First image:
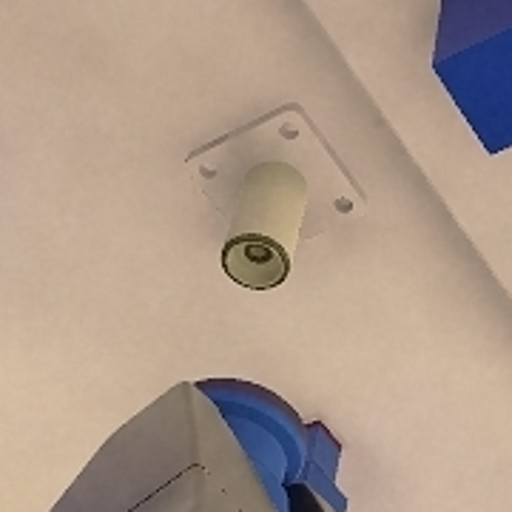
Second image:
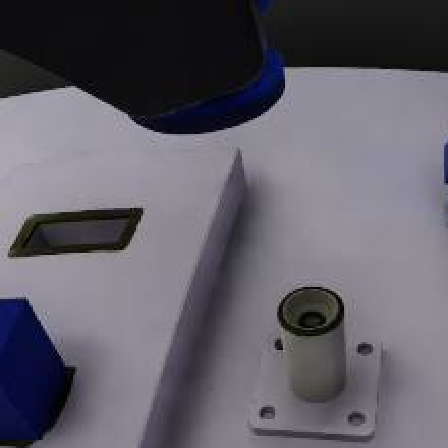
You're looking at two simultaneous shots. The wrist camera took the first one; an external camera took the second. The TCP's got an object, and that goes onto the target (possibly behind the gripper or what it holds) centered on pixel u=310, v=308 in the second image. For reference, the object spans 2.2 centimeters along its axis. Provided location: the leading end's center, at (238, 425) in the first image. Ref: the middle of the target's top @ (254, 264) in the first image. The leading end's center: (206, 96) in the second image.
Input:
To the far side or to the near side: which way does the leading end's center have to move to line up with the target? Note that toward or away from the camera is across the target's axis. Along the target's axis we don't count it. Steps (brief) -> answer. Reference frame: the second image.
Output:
The second image: leading end at (206, 96), target at (310, 308)
The first image: leading end at (238, 425), target at (254, 264)
Let g be the gap along the axis, d the offset away from the second image's camera, and s the offset to the right in the second image
s ≈ -7.3 mm
In the second image it looks 20.7 mm out along the axis: 0.69 g + 0.73 d + 0.05 s = 20.7
In the first image it looks 2.5 mm across the axis (right is positive): 0.88 d - 0.48 s = 2.5
Solving: g = 31.7 mm, d = -1.1 mm
Final answer: Far side
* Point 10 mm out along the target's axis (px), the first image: (239, 321)
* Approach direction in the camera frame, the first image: [0.18, -0.71, 0.69]
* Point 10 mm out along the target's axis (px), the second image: (304, 249)
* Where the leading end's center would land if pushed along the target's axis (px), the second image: (252, 323)
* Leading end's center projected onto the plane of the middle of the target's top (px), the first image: (287, 226)
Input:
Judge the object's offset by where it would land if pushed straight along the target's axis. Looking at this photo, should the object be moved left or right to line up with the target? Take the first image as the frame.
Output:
It should be moved left.
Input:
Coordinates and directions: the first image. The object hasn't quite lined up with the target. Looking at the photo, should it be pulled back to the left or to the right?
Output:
It should be pulled back to the left.
